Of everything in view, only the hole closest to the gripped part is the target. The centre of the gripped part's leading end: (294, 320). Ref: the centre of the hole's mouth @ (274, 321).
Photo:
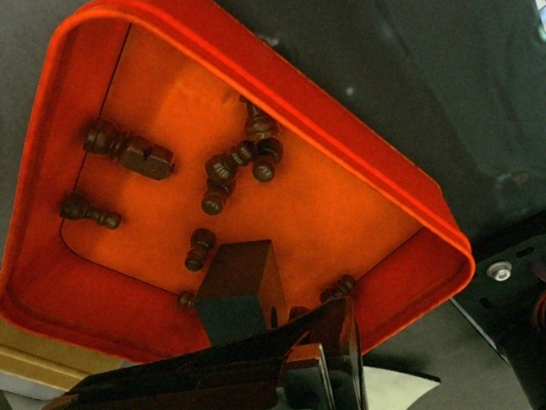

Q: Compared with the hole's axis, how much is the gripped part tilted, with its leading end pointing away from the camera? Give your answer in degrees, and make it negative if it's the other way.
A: 14

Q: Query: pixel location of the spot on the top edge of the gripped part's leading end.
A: (293, 305)

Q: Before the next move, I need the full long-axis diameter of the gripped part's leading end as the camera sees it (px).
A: 30

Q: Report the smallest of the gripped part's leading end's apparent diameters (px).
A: 11

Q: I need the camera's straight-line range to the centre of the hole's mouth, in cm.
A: 20.3 cm

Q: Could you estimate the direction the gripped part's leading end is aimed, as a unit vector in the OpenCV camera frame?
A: [-0.95, 0.12, 0.29]

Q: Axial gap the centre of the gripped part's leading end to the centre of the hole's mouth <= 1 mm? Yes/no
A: no

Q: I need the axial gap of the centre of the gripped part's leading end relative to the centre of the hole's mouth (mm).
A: 12.1

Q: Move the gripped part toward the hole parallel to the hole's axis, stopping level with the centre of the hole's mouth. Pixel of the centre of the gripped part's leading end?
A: (274, 322)
